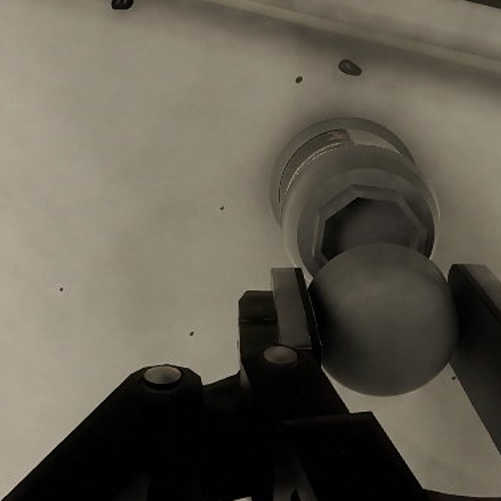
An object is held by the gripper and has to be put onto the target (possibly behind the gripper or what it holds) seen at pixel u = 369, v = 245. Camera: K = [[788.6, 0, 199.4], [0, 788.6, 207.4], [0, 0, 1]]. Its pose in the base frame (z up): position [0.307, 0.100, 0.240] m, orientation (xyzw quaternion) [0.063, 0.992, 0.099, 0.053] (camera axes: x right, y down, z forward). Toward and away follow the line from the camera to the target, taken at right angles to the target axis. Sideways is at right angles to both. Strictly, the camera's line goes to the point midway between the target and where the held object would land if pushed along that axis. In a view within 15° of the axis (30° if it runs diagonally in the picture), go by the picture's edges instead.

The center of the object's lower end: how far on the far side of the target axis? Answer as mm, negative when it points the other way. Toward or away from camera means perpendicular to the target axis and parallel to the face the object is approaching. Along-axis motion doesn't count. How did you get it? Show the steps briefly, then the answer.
Leading end at (376, 312), target at (369, 245)
Gap along the axis ≈ 10.5 mm
Pushed straight on, it lands at (370, 296)
Its miss has a component of 48.6 px away from the camera
Scale that way ≈ 4.39 px/mm
Offset = 48.6 / 4.39 = 11.1 mm
=> 11.1

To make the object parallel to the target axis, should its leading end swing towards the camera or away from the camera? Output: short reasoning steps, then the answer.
Leading end at (376, 312)
10 mm back along its center line: (386, 335)
If it were straight, that would be at (383, 329)
The difference has a component of 6.7 px away from the camera
At about 4.86 px/mm, that's 6.7 / 4.86 = 1.4 mm
Its rear end leans asin(1.4 / 10) = 8° that way, so its leading end points towards the camera
=> away

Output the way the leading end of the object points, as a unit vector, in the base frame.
[0.05, -0.13, -0.99]

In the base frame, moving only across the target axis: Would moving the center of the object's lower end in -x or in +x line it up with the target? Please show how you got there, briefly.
Move right ≈ 4.1 mm, along [-0.96, -0.28, 0.00]
Move away from the camera ≈ -11.1 mm, along [-0.28, 0.96, 0.00]
x: 4.1 × -0.96 + -11.1 × -0.28 = -0.8 mm
=> -x

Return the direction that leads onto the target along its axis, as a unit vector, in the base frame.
[0.00, 0.00, -1.00]

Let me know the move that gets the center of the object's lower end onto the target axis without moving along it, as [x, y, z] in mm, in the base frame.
[-0.9, -11.8, 0.0]
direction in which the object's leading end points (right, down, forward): [0.02, -0.32, 0.95]
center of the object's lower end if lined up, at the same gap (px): (375, 257)
